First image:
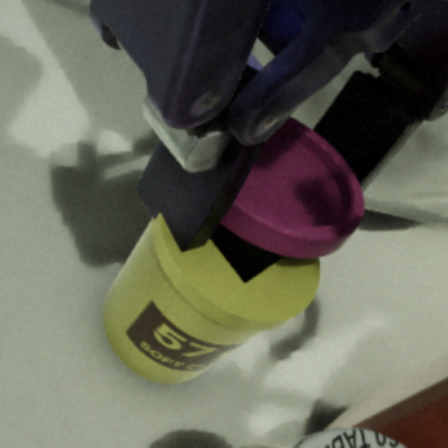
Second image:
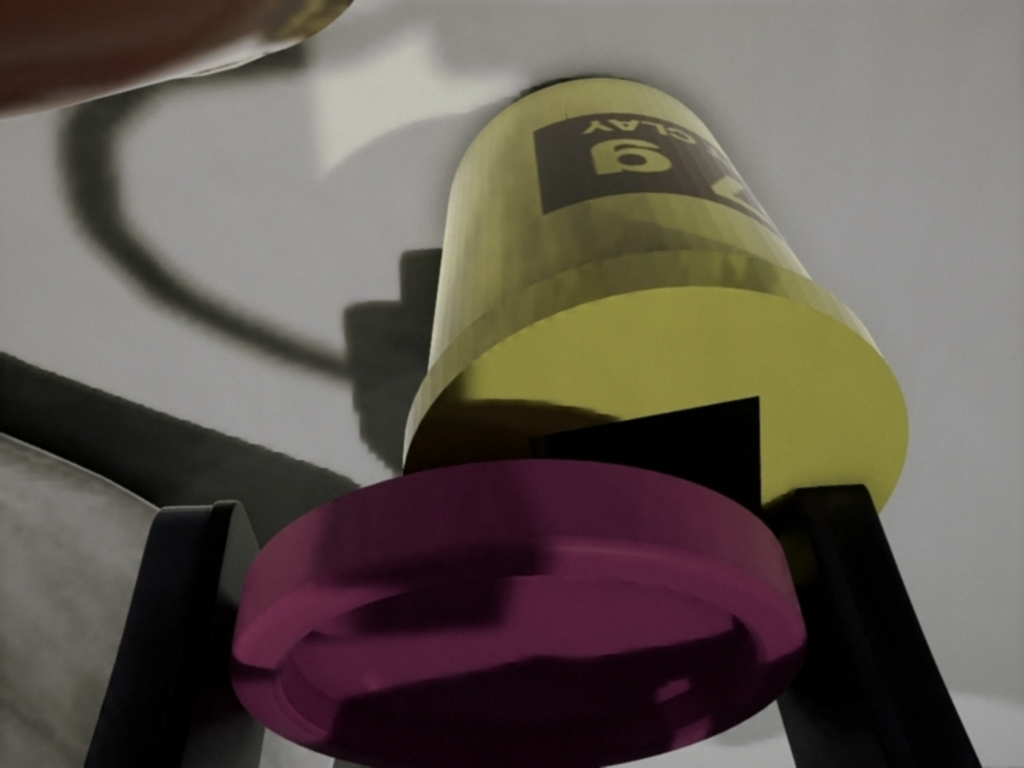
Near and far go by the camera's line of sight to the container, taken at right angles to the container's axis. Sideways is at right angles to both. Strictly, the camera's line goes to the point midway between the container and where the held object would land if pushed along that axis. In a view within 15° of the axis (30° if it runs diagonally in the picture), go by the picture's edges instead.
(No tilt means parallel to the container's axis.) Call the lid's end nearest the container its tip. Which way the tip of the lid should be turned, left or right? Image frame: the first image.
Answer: It should be turned to the left.

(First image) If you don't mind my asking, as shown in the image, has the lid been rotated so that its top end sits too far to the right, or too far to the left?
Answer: Its top end sits 7.1° too far to the left.

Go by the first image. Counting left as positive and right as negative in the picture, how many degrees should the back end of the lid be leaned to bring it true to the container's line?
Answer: -7.1°

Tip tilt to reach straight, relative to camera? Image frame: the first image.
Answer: 3.6° away from the camera.

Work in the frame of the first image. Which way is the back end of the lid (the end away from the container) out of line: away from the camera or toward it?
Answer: Away from the camera

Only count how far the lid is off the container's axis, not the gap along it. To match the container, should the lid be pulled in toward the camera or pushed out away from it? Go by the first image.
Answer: Pulled in

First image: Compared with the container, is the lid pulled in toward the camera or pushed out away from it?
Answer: Pushed out

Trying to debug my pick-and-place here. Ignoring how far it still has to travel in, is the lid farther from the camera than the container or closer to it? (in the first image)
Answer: Farther
